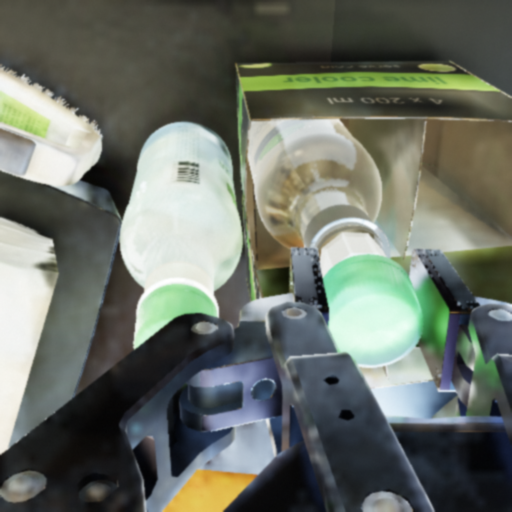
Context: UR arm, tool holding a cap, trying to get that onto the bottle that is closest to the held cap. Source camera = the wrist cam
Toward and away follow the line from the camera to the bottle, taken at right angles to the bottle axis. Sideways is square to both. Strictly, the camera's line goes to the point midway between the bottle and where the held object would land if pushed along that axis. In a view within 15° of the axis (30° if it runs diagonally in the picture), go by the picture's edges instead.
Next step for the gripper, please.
Swing the cap's rear end 6 degrees to the right, pivoting on its leading end. Shift the cap 2.4 mm further from the camera. Then slide it straight on.
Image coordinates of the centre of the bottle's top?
(360, 282)
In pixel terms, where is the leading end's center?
(364, 294)
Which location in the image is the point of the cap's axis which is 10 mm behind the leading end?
(369, 315)
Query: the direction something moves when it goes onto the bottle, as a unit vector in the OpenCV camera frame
[-0.08, -0.46, 0.88]
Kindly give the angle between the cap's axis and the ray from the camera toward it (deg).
34
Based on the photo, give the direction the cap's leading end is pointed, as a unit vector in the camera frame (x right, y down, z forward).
[0.02, -0.49, 0.87]
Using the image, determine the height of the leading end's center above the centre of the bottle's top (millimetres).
9.9
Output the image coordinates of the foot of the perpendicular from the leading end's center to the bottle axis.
(368, 300)
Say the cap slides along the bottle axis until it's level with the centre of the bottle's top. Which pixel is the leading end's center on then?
(356, 276)
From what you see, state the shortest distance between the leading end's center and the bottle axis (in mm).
2.5
